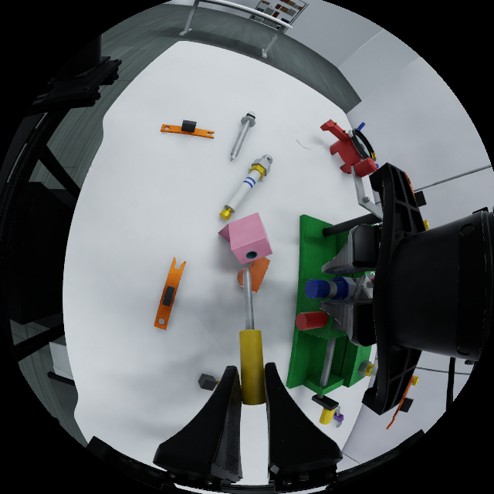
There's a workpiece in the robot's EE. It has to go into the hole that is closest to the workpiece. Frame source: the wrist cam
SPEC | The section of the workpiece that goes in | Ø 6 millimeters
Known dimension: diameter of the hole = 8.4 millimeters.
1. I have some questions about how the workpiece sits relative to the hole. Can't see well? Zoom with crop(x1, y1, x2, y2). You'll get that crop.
crop(200, 220, 300, 320)
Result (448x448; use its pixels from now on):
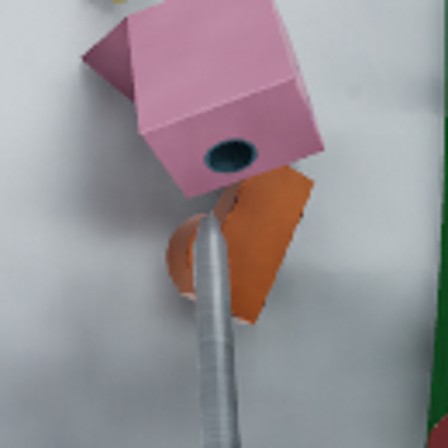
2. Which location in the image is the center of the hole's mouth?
[231, 156]
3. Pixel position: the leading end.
[208, 216]
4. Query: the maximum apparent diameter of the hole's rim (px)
46
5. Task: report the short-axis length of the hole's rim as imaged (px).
29
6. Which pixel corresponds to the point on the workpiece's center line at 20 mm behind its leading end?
[213, 318]
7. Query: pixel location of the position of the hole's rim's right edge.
[253, 152]
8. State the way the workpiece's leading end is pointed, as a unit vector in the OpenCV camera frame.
[-0.05, -0.79, 0.62]
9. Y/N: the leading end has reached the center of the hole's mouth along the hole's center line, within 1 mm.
no
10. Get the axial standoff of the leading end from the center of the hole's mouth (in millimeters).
9.3
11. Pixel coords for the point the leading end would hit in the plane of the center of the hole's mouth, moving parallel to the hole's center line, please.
[201, 177]
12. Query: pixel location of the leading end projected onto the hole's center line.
[239, 196]
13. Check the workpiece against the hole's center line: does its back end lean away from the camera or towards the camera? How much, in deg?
3 degrees away
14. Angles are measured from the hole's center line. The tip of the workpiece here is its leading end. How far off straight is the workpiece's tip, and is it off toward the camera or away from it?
3°, toward the camera
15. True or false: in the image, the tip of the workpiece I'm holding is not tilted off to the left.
True
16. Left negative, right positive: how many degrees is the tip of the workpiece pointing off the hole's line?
6°
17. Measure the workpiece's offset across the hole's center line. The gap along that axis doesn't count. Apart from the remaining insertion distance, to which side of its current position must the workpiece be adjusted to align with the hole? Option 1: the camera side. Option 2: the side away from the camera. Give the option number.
1
